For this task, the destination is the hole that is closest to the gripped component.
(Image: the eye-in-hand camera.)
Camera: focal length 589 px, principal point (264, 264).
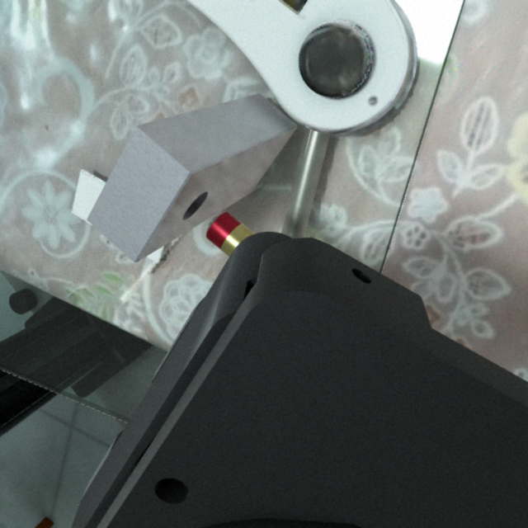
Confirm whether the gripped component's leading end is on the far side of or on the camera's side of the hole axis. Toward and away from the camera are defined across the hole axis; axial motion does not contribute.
Camera's side
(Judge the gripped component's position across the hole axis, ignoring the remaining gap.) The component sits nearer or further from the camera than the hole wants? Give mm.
Nearer, 5.2 mm.
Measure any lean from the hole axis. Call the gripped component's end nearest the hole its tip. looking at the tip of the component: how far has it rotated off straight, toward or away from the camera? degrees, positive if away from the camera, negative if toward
+4°
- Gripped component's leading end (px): (212, 220)
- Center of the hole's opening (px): (195, 206)
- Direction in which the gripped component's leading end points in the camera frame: [-0.76, -0.63, 0.14]
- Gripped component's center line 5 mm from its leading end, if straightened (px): (225, 231)
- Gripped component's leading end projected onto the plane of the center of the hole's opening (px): (192, 203)
